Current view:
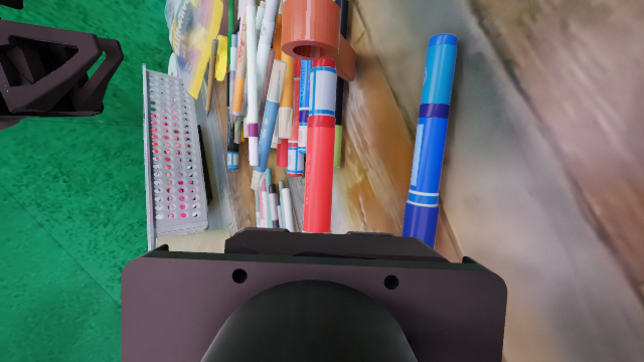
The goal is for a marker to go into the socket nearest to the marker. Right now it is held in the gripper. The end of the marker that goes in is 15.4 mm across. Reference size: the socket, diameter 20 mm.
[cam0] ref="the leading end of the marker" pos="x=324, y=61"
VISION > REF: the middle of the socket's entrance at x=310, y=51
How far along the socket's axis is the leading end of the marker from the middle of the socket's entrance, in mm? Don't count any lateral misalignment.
4.3 mm
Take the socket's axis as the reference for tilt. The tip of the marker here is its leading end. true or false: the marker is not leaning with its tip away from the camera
false
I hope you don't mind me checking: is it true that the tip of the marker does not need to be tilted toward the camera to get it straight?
No
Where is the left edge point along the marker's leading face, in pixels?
x=312, y=60
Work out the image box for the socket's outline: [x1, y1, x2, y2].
[292, 45, 327, 57]
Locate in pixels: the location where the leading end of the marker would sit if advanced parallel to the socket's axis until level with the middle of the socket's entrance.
x=324, y=53
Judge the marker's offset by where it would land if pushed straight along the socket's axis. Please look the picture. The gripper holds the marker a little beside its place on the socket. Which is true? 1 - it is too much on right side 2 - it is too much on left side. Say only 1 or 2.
1
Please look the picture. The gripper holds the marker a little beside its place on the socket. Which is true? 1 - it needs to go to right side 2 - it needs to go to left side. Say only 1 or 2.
2
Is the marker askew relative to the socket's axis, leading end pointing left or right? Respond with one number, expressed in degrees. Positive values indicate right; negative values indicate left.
0
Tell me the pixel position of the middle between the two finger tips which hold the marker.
x=316, y=256
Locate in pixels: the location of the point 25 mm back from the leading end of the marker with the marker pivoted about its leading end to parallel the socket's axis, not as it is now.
x=322, y=104
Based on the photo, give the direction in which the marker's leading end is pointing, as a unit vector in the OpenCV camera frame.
[0.04, -1.00, -0.04]
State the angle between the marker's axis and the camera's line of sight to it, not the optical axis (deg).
69
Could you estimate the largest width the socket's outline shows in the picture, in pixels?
35
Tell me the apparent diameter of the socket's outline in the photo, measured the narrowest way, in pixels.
12
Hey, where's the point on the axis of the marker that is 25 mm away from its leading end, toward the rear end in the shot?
x=322, y=104
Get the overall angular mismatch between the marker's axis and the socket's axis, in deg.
4
